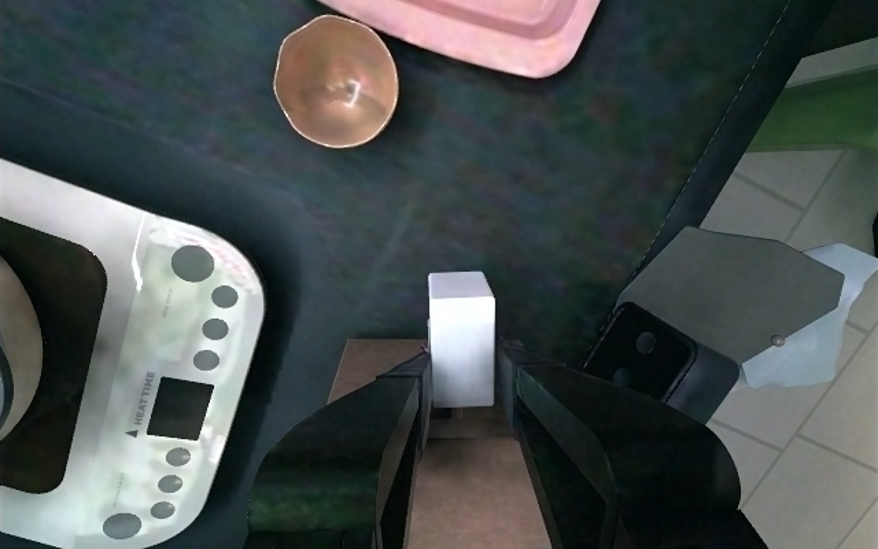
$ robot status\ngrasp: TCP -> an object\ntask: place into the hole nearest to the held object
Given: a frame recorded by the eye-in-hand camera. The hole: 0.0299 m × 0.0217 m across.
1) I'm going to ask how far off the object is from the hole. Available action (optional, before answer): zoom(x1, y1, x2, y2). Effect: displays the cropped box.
zoom(360, 260, 580, 480)
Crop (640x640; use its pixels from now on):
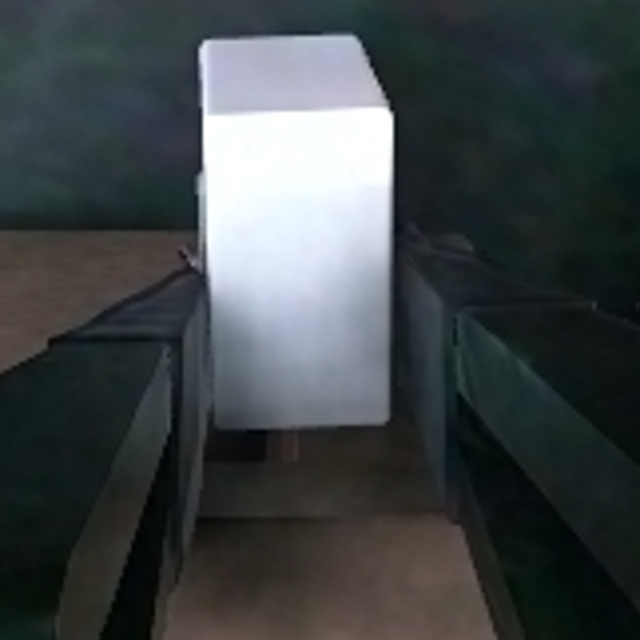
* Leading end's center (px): (292, 362)
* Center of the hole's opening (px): (202, 394)
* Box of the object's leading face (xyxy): [209, 301, 392, 435]
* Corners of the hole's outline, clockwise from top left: (113, 337), (277, 337), (307, 462), (110, 463)
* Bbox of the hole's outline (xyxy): [110, 337, 307, 463]
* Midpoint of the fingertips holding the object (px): (293, 271)
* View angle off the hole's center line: 61 deg
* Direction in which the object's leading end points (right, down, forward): [0.03, 0.96, 0.28]
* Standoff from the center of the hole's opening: 5.2 mm
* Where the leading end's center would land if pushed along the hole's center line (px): (290, 401)
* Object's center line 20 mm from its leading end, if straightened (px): (301, 204)
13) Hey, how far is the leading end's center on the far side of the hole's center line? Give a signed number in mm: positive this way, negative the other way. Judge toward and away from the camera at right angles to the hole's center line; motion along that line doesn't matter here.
-0.6
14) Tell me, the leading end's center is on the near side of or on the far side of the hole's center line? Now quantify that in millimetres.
0.6 mm to the near side
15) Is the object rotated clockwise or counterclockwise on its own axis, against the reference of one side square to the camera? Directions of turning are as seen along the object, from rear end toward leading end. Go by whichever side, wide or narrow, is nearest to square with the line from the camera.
Counterclockwise
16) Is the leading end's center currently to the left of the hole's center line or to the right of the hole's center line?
Right
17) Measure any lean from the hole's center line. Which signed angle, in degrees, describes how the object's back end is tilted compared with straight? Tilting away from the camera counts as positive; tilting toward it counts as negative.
-3°
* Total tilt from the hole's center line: 5 deg
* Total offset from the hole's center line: 10.7 mm
